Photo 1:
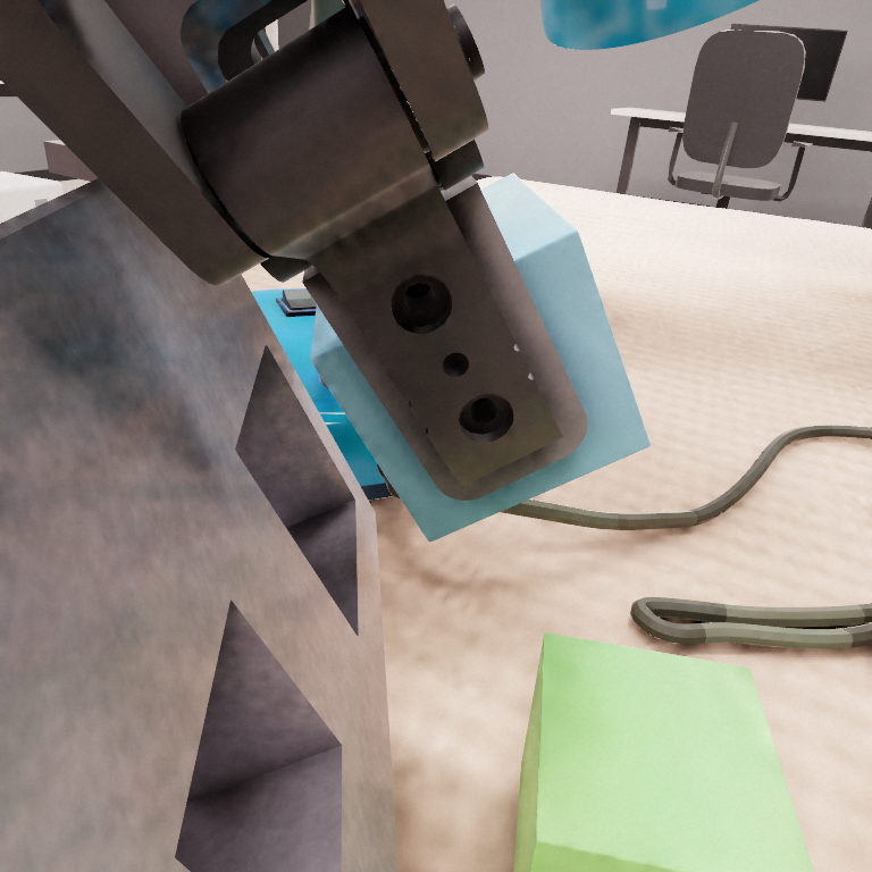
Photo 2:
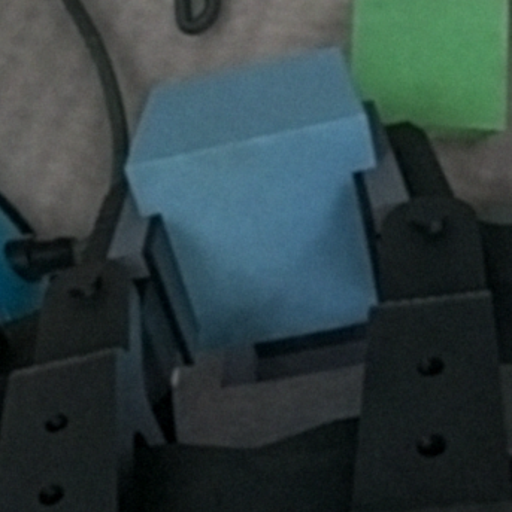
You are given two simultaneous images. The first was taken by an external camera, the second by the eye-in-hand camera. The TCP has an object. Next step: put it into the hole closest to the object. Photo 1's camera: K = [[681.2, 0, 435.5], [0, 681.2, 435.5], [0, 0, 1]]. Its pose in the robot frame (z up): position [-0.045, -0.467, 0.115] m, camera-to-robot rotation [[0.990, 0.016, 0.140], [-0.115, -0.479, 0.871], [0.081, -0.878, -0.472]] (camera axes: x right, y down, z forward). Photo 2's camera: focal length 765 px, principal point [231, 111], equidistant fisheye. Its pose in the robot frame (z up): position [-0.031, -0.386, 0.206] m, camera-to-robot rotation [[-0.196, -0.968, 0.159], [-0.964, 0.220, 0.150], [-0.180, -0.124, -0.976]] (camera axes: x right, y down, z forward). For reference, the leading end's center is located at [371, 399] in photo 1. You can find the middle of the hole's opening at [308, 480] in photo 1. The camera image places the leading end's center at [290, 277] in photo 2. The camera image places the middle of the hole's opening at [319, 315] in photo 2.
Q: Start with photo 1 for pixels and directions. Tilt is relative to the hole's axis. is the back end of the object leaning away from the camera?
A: no
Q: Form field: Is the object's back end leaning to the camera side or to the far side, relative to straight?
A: The back end leans 3° to the camera side.
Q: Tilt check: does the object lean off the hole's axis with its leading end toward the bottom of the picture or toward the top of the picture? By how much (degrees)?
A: 3 deg down
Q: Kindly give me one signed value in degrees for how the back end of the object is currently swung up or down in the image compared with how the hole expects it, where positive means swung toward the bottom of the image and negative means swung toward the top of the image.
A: -3°
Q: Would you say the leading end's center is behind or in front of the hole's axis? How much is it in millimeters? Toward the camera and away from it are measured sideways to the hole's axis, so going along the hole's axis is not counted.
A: 1 mm in front
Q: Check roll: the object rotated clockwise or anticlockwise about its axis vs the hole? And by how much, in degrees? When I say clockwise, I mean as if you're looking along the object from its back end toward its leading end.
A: 2 deg anticlockwise
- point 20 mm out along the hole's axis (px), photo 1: [422, 433]
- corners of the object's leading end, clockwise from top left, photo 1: [319, 270], [411, 424], [429, 544], [308, 360]
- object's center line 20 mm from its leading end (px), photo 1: [486, 344]
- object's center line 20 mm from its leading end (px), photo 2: [267, 182]
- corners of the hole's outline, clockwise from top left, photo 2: [234, 285], [400, 251], [424, 351], [219, 388]
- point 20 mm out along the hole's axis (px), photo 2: [296, 229]
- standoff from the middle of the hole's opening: 15 mm
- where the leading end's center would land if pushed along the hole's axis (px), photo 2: [308, 341]
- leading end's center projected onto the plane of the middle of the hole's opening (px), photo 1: [286, 435]
